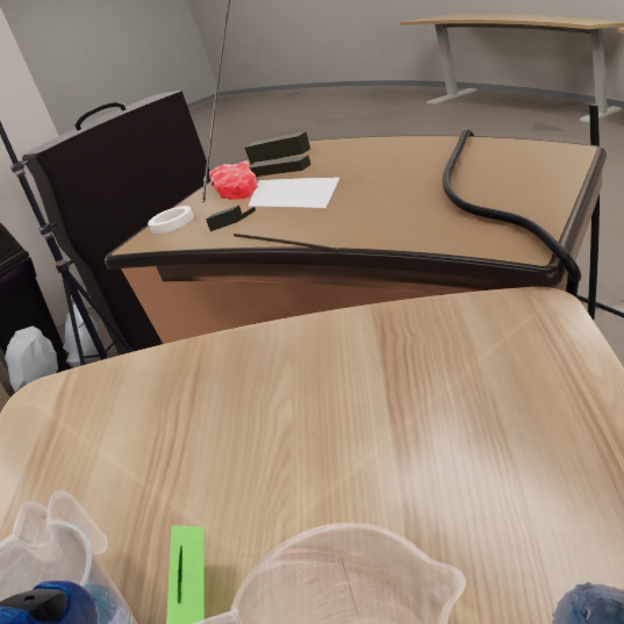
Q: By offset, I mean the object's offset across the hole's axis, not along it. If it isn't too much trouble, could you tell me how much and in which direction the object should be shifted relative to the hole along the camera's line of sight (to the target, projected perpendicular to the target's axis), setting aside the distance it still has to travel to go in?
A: 7.5 mm toward the camera

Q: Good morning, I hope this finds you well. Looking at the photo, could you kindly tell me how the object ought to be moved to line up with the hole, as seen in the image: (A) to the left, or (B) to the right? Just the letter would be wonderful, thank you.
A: B

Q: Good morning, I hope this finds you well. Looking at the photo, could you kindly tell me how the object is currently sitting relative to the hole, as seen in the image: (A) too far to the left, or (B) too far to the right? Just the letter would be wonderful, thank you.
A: A

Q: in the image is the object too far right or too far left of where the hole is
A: too far left
